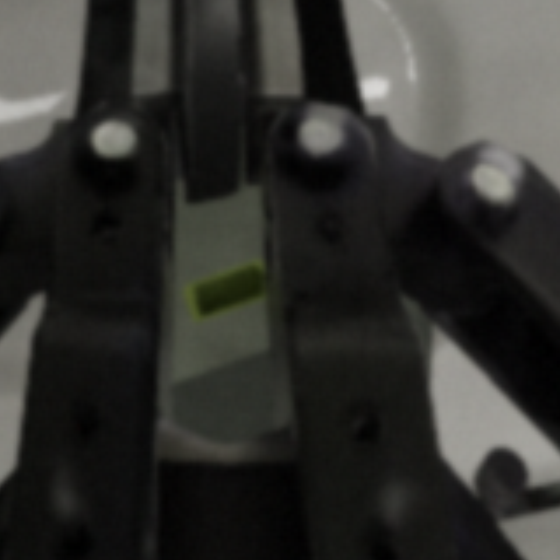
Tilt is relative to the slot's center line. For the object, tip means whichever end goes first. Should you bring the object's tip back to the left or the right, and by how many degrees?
The right, 7°

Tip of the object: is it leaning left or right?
Left.

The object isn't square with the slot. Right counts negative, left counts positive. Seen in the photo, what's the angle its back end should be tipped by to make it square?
7°

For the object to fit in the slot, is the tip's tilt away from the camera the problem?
Yes

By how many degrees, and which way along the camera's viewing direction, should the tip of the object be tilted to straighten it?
2° toward the camera
